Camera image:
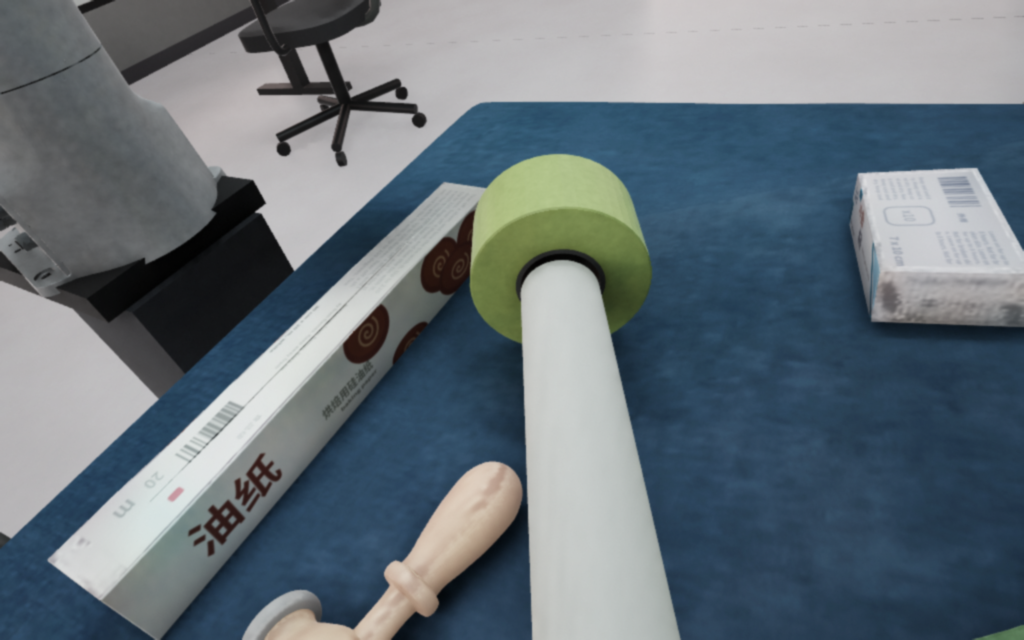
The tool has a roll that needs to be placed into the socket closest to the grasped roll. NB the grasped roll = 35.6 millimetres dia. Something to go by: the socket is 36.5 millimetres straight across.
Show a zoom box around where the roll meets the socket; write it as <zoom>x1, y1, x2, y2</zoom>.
<zoom>410, 170, 750, 510</zoom>
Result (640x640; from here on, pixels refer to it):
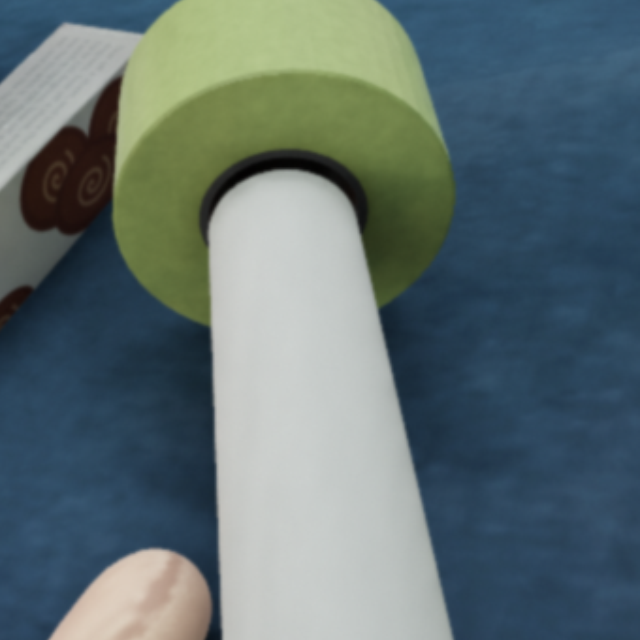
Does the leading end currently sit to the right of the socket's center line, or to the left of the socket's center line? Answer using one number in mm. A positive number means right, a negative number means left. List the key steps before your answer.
Leading end at (282,233), socket at (283,218)
Gap along the axis ≈ 6.1 mm
Pushed straight in, it lands at (280,217)
Its miss has a component of 2.3 px left
Scale that way ≈ 4.12 px/mm
Offset = 2.3 / 4.12 = 0.6 mm
Final answer: -0.6
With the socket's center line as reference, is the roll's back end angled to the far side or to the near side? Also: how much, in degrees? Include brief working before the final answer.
Leading end at (282,233)
50 mm back along its center line: (300,372)
If it were straight, that would be at (300,389)
The difference has a component of 16.1 px to the near side
At about 3.28 px/mm, that's 16.1 / 3.28 = 4.9 mm
Its back end leans asin(4.9 / 50) = 6° that way, so its leading end points to the far side
Final answer: 6 degrees to the near side
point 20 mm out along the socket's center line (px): (289,273)
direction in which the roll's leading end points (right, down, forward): [-0.01, -0.60, 0.80]
